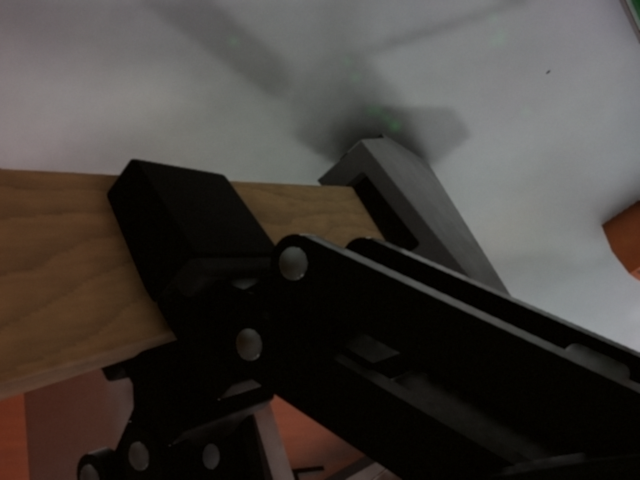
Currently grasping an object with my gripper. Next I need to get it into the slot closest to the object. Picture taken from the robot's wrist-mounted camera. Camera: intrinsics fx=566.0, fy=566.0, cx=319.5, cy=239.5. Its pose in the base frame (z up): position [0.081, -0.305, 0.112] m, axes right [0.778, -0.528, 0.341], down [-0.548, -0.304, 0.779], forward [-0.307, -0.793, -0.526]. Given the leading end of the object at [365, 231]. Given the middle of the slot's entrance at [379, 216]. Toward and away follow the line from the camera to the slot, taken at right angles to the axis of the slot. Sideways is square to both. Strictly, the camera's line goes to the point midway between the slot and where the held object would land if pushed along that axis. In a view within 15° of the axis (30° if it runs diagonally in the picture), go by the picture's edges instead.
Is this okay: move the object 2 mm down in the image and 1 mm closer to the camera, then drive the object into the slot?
No. That move goes the wrong way. Swing the object's rear end 7° down in the image, pivoting on its leading end. Twist it 4° counterclockwise, as seen from its rear end. Move the object 2 mm up in the image and 1 mm closer to the camera. Then push it straight in.

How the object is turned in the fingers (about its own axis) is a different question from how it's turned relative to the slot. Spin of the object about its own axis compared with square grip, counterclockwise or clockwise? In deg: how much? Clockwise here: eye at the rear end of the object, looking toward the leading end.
10° clockwise

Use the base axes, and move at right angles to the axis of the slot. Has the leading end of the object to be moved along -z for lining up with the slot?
Yes

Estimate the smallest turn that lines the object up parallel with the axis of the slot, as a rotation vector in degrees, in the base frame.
[7, 0, 2]

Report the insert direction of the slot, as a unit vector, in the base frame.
[0.15, -0.87, -0.47]

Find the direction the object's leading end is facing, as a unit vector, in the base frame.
[0.12, -0.93, -0.36]
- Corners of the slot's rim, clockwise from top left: [340, 190], [362, 170], [420, 244], [396, 262]
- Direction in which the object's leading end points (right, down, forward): [0.46, -0.06, 0.89]
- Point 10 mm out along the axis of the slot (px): [367, 222]
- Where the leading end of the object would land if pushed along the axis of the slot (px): [380, 224]
